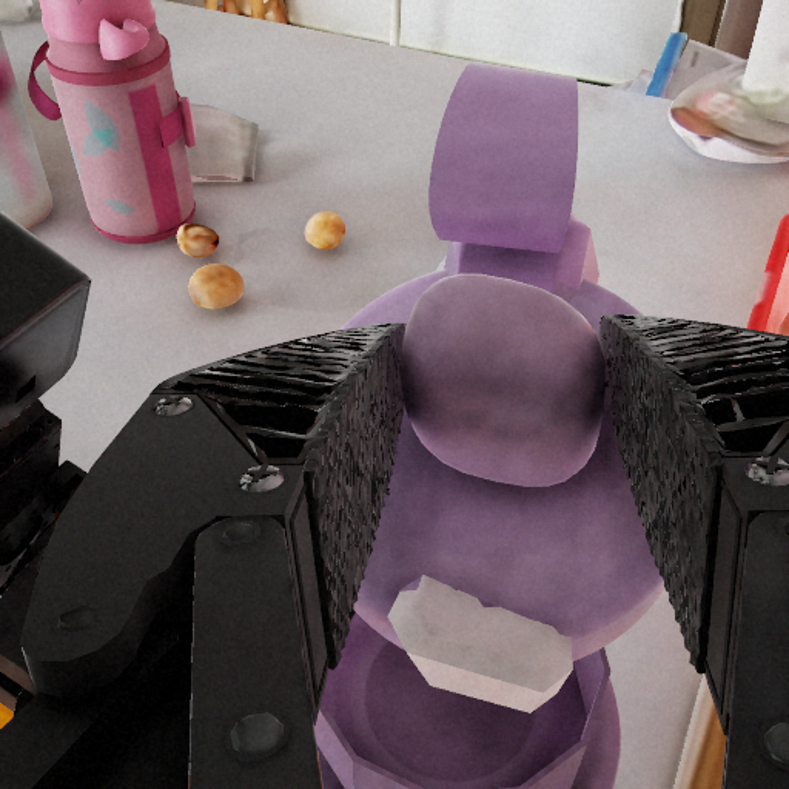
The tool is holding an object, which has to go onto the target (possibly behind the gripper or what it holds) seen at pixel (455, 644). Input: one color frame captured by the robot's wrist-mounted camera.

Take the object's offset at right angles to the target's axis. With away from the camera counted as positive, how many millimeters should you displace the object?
-13.8 mm

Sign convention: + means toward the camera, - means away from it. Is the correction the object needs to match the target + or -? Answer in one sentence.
The correction is +.

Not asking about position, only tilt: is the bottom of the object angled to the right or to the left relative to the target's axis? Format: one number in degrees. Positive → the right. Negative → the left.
5

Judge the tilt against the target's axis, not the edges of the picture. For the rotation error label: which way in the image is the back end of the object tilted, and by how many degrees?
Left, 5°

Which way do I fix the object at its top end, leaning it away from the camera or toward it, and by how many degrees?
Away from the camera, 19°

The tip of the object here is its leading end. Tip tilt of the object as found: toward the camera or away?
As found, the tip is tilted 19° away from the camera.

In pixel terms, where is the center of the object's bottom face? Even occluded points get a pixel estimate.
x=495, y=481

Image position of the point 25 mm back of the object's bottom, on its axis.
x=491, y=432

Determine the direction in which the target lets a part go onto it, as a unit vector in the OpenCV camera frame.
[-0.01, 0.72, 0.70]

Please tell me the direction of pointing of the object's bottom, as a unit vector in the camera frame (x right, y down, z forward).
[0.13, 0.46, 0.88]

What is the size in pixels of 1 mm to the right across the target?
4.2

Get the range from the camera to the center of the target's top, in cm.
21.6 cm

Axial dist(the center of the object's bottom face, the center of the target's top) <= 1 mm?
no

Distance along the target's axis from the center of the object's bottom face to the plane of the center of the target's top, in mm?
45.6 mm

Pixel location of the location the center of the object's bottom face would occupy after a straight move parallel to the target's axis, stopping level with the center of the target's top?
x=479, y=598
